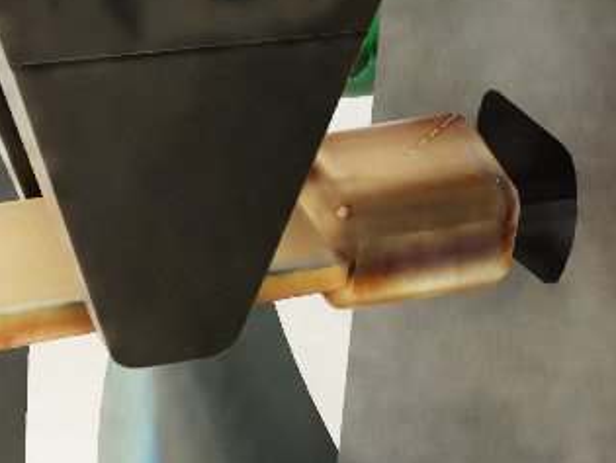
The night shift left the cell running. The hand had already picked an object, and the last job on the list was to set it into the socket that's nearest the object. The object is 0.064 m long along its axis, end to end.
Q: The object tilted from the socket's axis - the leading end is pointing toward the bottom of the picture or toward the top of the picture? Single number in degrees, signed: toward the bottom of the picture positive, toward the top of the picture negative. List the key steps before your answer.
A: Leading end at x=492, y=194
30 mm back along its center line: x=189, y=242
If it were straight, that would be at x=197, y=236
The difference has a component of 4.5 px toward the bottom of the picture
At about 11.39 px/mm, that's 4.5 / 11.39 = 0.4 mm
Its tail end leans asin(0.4 / 30) = 1° that way, so its leading end points toward the top of the picture
=> -1
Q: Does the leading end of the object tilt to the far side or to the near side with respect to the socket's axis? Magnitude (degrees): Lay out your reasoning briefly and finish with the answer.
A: If it were straight, the object would be seen about 60° from end-on
It's seen about 64° from end-on
Its tail end leans 64 - 60 = 4° to the far side, so its leading end points to the near side
=> near side, 4°
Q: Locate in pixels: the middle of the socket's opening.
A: x=522, y=188
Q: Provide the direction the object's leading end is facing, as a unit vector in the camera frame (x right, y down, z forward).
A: [0.93, -0.11, 0.34]
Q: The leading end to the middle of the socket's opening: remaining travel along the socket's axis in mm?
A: 3.4 mm
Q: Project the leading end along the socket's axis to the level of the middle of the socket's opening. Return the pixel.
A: x=523, y=190
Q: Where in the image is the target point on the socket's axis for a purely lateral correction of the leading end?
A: x=491, y=192
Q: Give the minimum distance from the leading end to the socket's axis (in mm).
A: 0.2 mm
